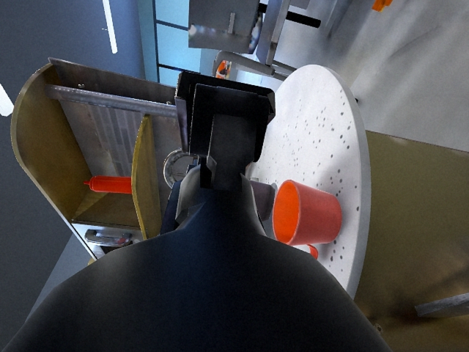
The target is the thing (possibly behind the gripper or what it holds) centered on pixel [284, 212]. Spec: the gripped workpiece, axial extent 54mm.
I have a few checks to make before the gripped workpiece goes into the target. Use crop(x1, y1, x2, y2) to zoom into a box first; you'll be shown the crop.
crop(240, 100, 410, 270)
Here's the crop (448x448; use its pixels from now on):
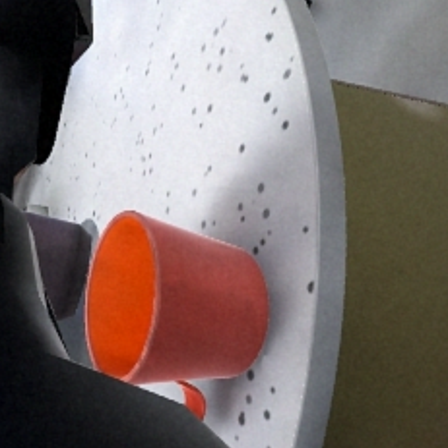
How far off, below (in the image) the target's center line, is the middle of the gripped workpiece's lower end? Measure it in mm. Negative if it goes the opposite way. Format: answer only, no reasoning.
-4.6
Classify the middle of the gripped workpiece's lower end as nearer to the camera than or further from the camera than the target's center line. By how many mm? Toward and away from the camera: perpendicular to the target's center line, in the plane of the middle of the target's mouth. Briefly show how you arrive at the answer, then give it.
Leading end at [81, 275], target at [115, 295]
Gap along the axis ≈ 22.8 mm
Pushed straight in, it lands at [158, 286]
Its miss has a component of 41.3 px nearer to the camera
Scale that way ≈ 1.42 px/mm
Offset = 41.3 / 1.42 = 29.1 mm
So: nearer, 29.1 mm
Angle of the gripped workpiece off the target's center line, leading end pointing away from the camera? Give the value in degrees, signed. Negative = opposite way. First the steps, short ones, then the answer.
Leading end at [81, 275]
10 mm back along its center line: [46, 267]
If it were straight, that would be at [47, 271]
The difference has a component of 2.5 px further from the camera
At about 1.01 px/mm, that's 2.5 / 1.01 = 2.5 mm
Its rear end leans asin(2.5 / 10) = 14° that way, so its leading end points nearer to the camera
So: -14
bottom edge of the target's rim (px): [107, 377]
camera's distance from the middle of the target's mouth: 19.3 cm
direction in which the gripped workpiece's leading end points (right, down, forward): [0.97, 0.23, -0.11]
